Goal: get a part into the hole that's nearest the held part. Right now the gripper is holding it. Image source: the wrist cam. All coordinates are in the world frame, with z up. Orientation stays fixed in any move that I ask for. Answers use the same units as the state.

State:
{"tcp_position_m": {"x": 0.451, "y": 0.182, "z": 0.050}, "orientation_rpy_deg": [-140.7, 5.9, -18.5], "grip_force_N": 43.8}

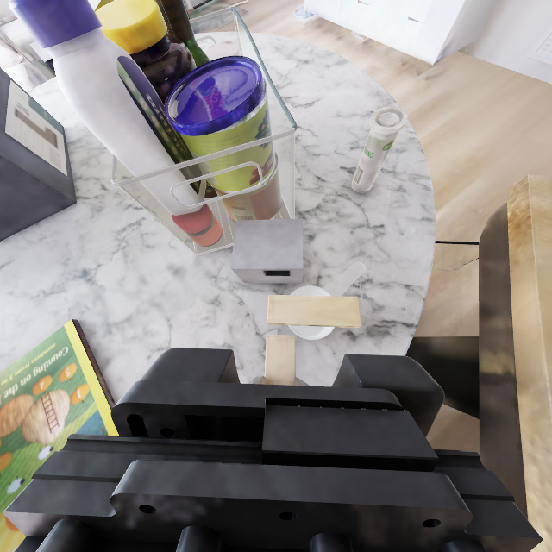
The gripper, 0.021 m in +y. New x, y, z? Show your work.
Now at {"x": 0.451, "y": 0.182, "z": 0.050}
Move by {"x": 0.000, "y": 0.021, "z": 0.000}
x: 0.451 + 0.000 = 0.451
y: 0.182 + 0.021 = 0.203
z: 0.050 + 0.000 = 0.050
Answer: {"x": 0.451, "y": 0.203, "z": 0.050}
